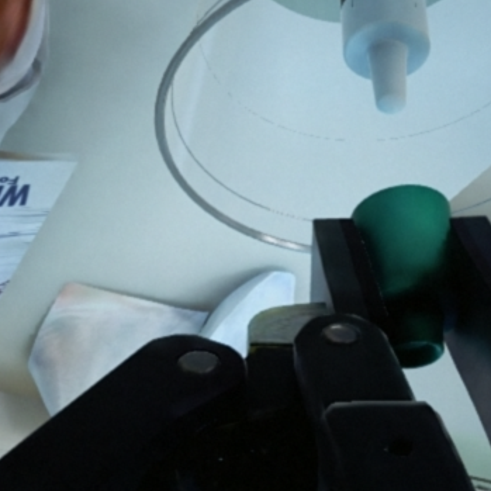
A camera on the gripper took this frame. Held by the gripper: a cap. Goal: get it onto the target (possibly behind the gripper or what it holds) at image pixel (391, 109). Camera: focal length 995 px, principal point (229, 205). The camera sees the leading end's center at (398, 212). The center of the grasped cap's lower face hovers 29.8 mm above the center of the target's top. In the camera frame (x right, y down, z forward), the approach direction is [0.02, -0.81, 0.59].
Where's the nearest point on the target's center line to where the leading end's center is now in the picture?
(404, 234)
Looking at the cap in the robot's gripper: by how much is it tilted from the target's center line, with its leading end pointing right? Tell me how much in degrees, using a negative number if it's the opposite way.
0
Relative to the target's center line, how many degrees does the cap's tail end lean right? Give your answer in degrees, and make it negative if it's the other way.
0
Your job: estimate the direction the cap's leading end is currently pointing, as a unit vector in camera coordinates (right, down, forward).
[0.02, -0.81, 0.58]
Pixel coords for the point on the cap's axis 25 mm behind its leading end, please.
(411, 341)
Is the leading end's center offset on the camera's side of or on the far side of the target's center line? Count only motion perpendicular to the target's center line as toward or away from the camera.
camera's side
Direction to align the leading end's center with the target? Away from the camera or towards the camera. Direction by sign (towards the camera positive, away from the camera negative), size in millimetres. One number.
-7
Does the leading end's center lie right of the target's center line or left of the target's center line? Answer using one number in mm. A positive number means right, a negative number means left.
-1
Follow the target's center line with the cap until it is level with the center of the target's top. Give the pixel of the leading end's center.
(386, 85)
